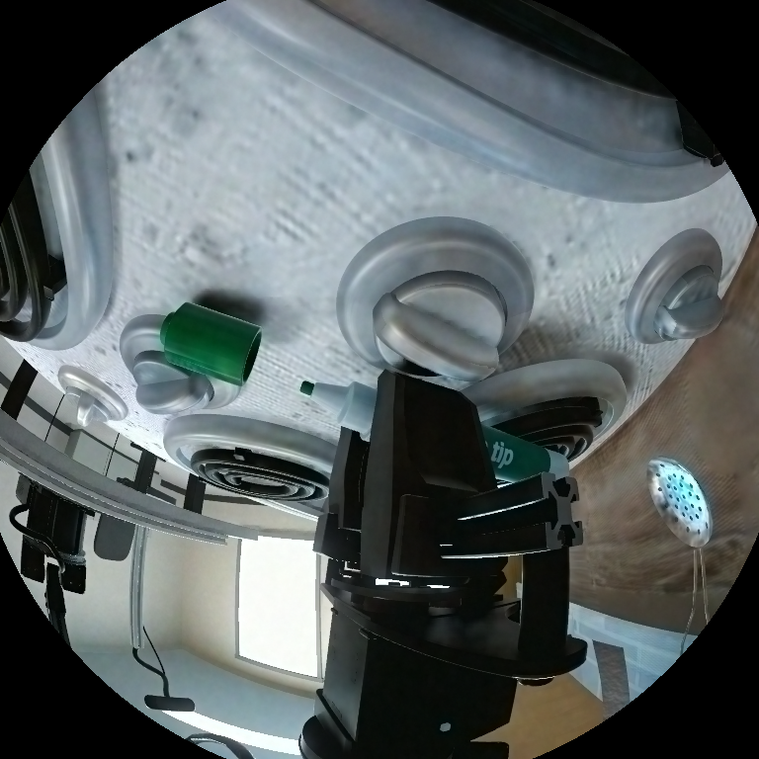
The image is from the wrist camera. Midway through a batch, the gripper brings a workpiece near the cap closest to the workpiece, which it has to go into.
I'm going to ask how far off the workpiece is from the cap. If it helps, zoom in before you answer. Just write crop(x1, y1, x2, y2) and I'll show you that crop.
crop(230, 270, 420, 460)
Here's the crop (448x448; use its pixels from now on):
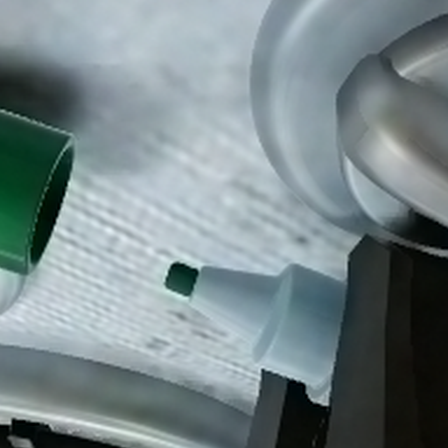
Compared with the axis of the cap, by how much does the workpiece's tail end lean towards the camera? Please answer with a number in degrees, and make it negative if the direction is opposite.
+2
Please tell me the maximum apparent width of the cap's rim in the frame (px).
123 px
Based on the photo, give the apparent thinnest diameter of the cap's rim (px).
18 px
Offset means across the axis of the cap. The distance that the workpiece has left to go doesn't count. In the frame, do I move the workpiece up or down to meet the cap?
up
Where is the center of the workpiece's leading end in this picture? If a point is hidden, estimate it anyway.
(167, 273)
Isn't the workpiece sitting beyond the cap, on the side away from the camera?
Yes
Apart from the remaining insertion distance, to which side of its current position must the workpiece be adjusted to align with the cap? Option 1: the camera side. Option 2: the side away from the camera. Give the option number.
1
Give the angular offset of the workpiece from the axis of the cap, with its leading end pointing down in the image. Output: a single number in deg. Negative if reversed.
-3
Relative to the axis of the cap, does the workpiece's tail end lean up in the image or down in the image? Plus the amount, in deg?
Down, 3°
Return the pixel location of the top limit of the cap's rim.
(71, 147)
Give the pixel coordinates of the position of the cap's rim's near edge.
(42, 201)
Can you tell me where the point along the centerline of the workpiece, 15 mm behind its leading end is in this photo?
(282, 316)
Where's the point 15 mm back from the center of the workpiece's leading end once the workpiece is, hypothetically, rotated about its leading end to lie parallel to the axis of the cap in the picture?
(283, 310)
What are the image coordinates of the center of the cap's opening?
(51, 205)
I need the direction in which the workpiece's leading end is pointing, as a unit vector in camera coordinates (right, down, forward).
[-0.90, -0.36, -0.25]
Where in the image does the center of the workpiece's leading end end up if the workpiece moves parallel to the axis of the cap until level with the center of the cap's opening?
(46, 234)
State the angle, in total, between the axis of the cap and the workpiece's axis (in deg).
4°
